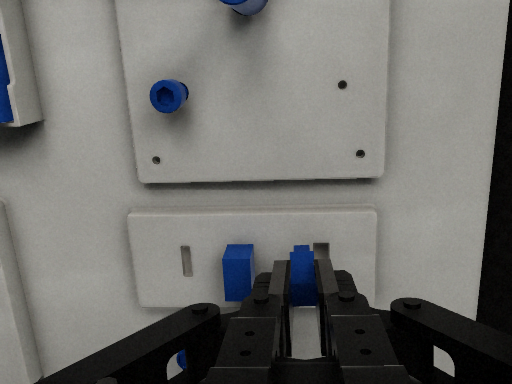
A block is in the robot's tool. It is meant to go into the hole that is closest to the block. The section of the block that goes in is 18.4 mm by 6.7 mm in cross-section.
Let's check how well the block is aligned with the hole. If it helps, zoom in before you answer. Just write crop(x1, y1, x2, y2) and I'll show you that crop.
crop(220, 190, 340, 310)
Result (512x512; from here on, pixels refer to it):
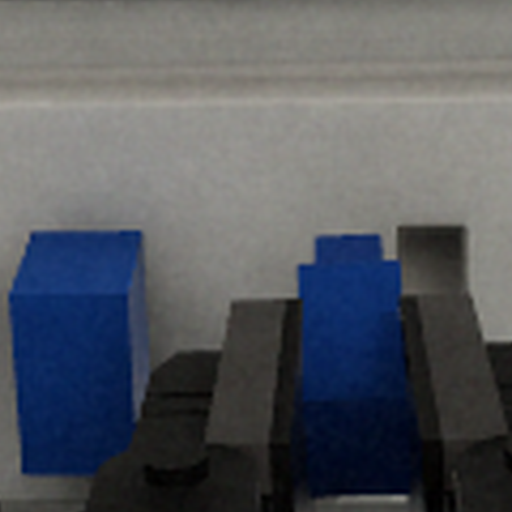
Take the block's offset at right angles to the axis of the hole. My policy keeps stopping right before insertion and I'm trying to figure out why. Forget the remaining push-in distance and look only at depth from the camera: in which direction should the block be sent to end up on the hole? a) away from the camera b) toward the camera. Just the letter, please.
a
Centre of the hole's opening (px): (433, 307)
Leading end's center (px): (352, 318)
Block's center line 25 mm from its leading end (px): (357, 444)
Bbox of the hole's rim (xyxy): [396, 225, 470, 386]
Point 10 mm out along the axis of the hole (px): (437, 349)
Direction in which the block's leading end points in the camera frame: [0.08, -0.29, 0.95]
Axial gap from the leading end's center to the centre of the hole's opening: 1.61 cm
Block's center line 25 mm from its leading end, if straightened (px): (354, 446)
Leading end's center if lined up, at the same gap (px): (440, 378)
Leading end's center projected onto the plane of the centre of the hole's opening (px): (351, 252)
